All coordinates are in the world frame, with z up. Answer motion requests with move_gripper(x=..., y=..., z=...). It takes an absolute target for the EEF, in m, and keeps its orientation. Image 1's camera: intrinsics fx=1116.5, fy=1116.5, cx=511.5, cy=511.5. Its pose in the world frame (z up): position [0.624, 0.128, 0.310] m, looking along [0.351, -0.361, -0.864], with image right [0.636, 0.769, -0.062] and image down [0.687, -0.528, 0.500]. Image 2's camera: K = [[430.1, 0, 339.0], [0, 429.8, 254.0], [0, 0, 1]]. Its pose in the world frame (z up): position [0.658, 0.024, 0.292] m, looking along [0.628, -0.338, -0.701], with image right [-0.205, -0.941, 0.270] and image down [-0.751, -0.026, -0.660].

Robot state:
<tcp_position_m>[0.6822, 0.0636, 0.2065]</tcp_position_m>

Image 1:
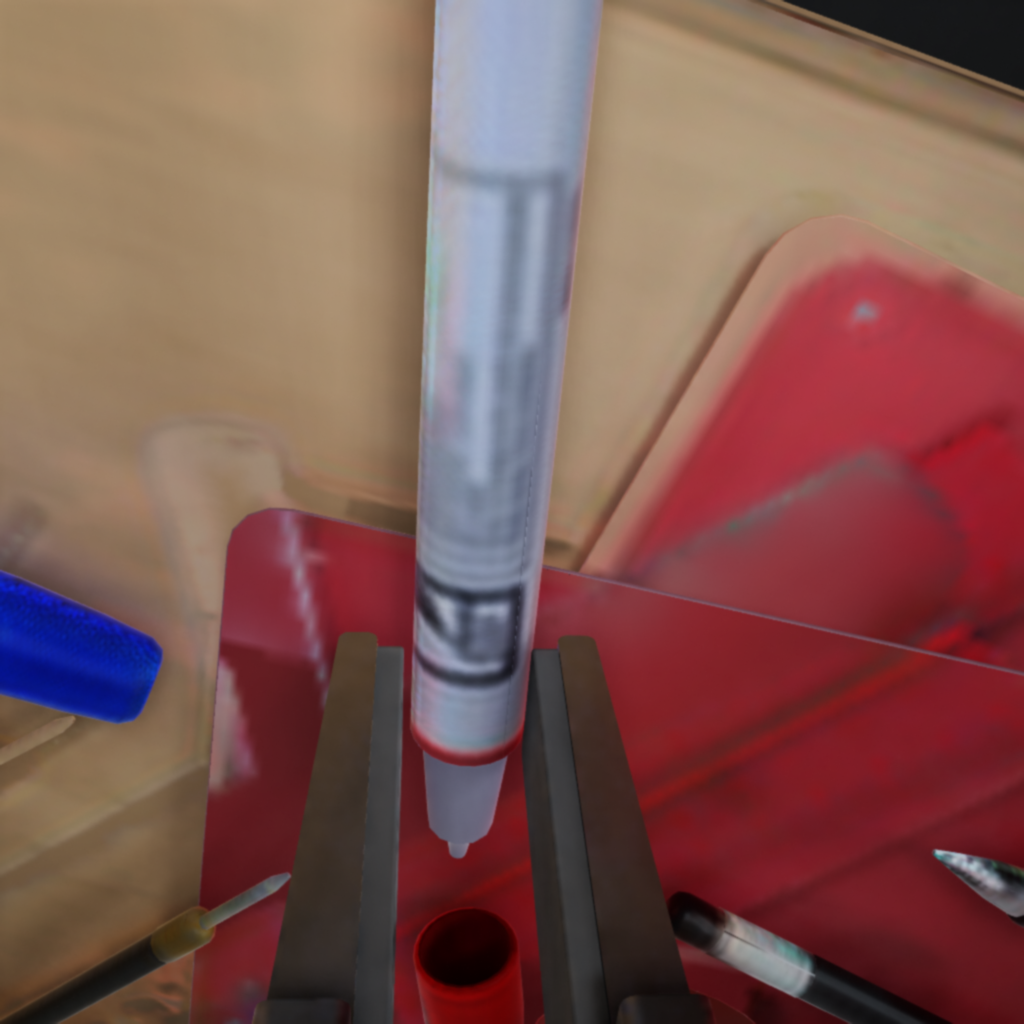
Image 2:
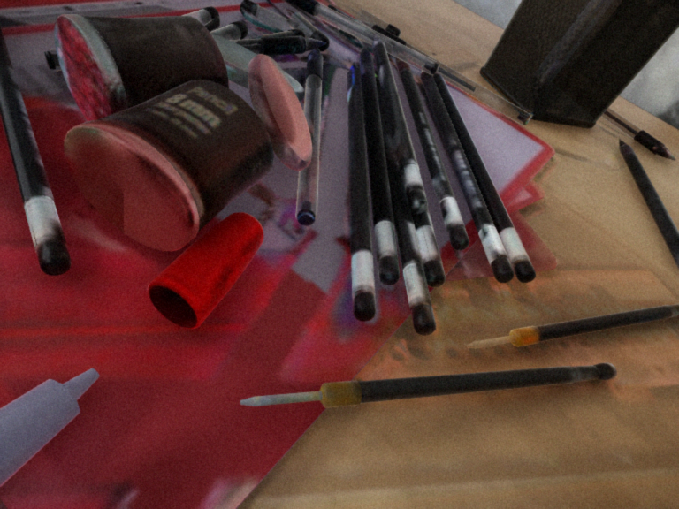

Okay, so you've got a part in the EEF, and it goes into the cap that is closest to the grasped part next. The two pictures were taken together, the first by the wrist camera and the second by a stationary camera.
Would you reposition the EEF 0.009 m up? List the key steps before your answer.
Now at [0.6822, 0.0636, 0.2065]
Move by [0.0000, 0.0000, 0.0090]
x: 0.6822 + 0.0000 = 0.6822
y: 0.0636 + 0.0000 = 0.0636
z: 0.2065 + 0.0090 = 0.2155
Answer: move_gripper(x=0.6822, y=0.0636, z=0.2155)
